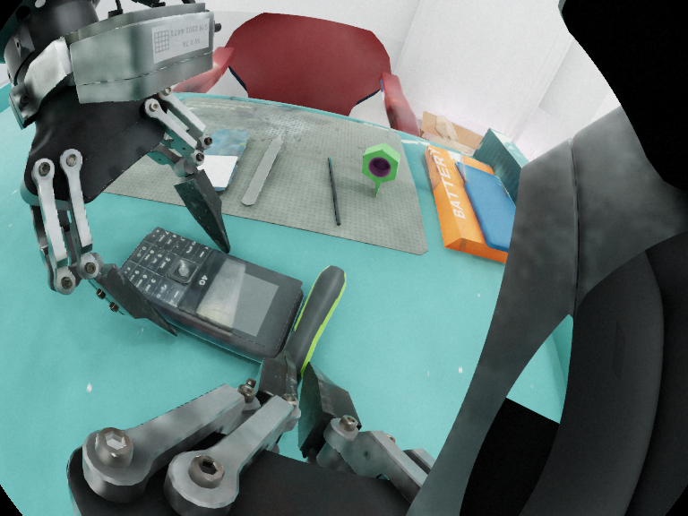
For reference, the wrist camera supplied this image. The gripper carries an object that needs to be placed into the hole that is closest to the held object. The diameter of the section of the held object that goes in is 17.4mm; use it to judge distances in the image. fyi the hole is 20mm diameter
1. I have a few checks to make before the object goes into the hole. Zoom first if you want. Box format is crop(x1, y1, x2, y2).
crop(170, 100, 480, 410)
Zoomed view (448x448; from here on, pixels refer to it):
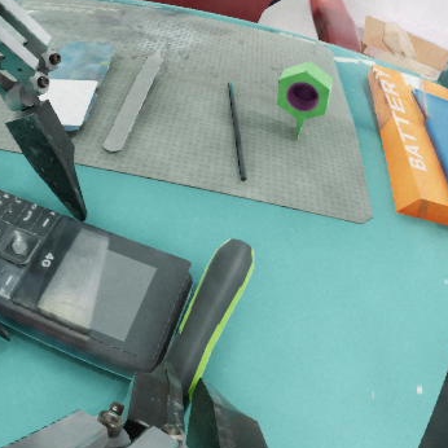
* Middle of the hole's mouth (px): (302, 96)
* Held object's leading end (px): (241, 244)
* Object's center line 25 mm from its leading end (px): (216, 297)
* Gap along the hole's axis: 134.6 mm
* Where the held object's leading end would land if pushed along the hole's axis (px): (303, 97)

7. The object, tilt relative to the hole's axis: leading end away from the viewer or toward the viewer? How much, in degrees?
15° toward

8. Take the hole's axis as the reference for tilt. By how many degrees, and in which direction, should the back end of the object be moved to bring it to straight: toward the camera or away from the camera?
15°, toward the camera

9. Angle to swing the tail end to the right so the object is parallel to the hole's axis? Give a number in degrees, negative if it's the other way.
3

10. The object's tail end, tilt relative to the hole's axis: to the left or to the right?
Left
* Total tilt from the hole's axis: 15°
